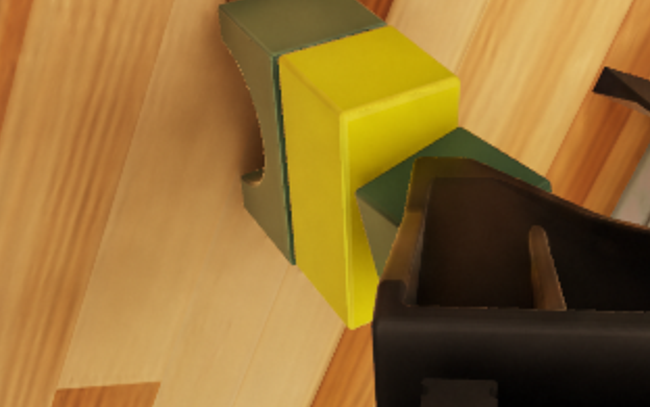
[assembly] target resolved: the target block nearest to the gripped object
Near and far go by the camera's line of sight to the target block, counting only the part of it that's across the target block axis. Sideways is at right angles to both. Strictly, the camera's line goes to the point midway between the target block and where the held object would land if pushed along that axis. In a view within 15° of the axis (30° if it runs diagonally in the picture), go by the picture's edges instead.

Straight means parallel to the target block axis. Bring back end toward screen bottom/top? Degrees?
Toward screen bottom, 6°
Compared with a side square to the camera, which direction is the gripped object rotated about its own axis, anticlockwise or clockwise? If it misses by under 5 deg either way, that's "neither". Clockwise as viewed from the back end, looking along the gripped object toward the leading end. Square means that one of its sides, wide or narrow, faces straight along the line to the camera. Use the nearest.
clockwise
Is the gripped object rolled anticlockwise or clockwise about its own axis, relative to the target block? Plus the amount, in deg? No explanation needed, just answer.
10 deg anticlockwise
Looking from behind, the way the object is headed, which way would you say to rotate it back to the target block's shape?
Clockwise.
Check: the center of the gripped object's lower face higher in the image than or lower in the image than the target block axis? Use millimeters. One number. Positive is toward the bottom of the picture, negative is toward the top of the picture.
-3.4
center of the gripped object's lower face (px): (418, 206)
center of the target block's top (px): (403, 213)
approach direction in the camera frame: [-0.56, -0.55, 0.62]
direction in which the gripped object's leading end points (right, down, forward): [-0.63, -0.46, 0.63]
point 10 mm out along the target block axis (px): (428, 238)
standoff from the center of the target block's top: 2.0 mm
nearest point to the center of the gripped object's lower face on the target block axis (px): (408, 218)
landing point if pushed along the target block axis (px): (413, 202)
